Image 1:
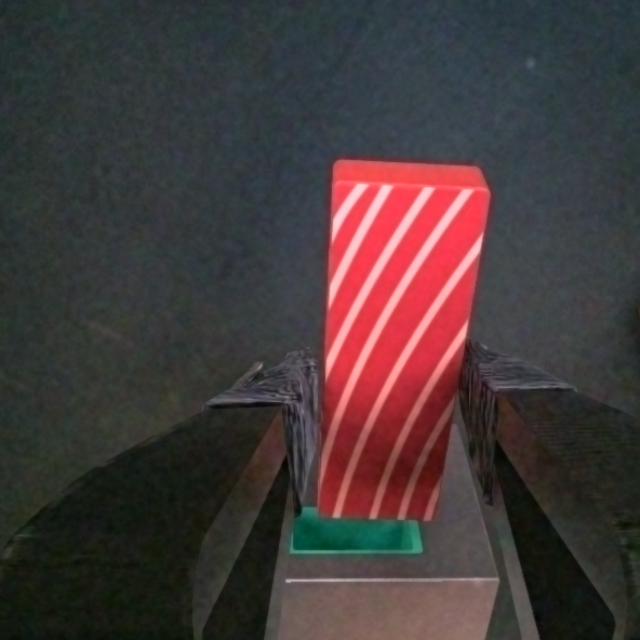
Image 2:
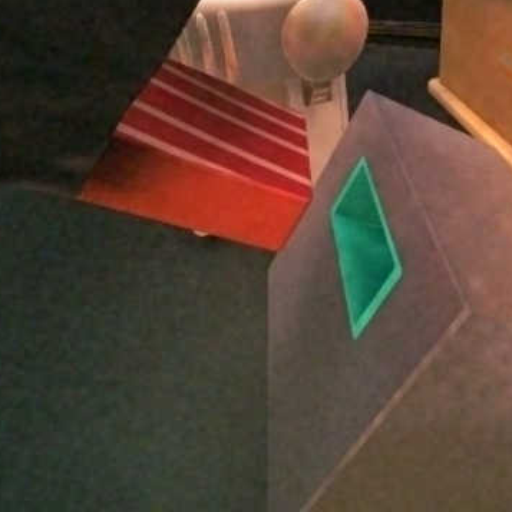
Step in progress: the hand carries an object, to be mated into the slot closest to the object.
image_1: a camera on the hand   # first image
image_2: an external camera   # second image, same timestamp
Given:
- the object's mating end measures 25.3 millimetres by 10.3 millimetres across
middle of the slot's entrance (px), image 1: (352, 529)
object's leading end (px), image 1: (375, 503)
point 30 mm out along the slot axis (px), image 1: (360, 429)
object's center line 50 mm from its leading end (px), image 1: (396, 306)
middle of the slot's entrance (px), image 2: (359, 235)
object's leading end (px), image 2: (296, 176)
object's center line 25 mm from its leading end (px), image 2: (123, 117)
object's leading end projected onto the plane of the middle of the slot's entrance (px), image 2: (367, 200)
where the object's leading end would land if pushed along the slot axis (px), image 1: (371, 544)
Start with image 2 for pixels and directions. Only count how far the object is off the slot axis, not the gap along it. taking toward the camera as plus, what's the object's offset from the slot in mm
-1.1 mm
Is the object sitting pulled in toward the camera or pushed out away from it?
Pushed out away from the camera, 1.1 mm.
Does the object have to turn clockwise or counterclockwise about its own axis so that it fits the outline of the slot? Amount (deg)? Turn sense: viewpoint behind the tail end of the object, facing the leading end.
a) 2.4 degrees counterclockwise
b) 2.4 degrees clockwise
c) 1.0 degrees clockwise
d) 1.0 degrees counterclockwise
a
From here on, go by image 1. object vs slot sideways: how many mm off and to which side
4.7 mm, right
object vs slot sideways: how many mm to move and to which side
4.7 mm, left
